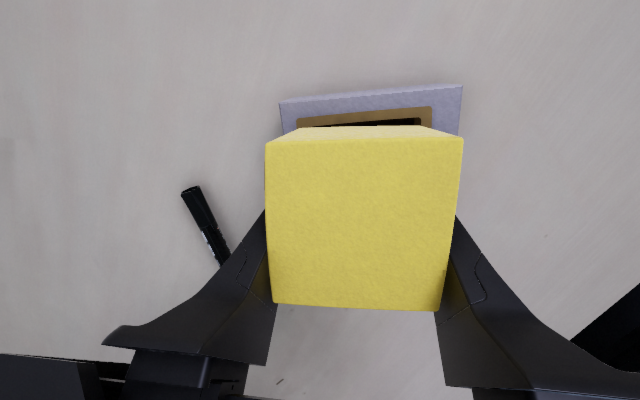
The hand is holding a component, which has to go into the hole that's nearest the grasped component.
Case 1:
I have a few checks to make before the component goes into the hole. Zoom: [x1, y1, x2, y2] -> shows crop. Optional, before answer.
[220, 50, 450, 280]
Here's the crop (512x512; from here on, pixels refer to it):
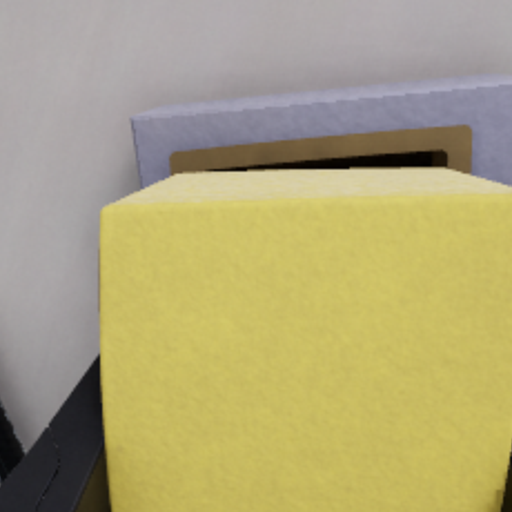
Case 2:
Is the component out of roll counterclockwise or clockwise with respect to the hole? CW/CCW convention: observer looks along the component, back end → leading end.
Clockwise
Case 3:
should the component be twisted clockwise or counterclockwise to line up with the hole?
counterclockwise
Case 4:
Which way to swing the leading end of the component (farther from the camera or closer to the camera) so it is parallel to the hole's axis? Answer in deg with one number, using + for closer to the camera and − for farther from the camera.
5
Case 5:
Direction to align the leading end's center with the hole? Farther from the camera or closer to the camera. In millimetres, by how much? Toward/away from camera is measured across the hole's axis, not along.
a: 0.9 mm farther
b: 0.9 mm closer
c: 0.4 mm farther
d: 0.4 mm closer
a
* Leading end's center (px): (303, 301)
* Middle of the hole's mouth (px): (318, 280)
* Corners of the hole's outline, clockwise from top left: (186, 170), (450, 148), (438, 381), (212, 388)
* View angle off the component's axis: 16 degrees
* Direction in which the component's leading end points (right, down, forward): [0.13, -0.33, 0.94]
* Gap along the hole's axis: 16.7 mm
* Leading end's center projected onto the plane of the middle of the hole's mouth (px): (303, 278)
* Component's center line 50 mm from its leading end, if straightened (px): (307, 411)
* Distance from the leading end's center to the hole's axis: 4.1 mm
